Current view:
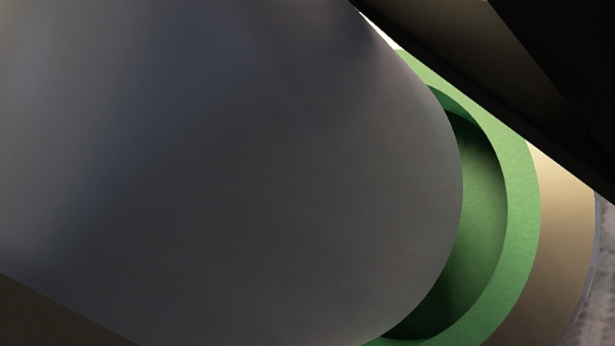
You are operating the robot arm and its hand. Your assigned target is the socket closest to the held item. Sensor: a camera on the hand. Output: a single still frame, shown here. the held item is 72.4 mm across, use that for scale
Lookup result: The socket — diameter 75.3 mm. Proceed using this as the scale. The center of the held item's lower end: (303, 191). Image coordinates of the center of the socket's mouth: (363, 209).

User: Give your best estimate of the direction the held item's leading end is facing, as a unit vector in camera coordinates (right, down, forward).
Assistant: [0.42, 0.16, 0.89]
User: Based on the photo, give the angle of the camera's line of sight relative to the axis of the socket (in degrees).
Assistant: 21
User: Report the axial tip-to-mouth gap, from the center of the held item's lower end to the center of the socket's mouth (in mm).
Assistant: 30.8
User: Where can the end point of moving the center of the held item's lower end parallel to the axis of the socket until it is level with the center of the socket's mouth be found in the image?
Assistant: (352, 204)
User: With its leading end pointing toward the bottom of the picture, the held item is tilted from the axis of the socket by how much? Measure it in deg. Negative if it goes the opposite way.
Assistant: 1
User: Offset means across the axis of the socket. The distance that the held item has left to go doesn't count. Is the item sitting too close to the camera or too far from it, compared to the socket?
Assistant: Too far
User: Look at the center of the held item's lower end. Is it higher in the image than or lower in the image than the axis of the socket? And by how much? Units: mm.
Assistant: 0.5 mm higher
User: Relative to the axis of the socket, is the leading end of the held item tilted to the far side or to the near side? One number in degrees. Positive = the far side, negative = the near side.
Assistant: 1
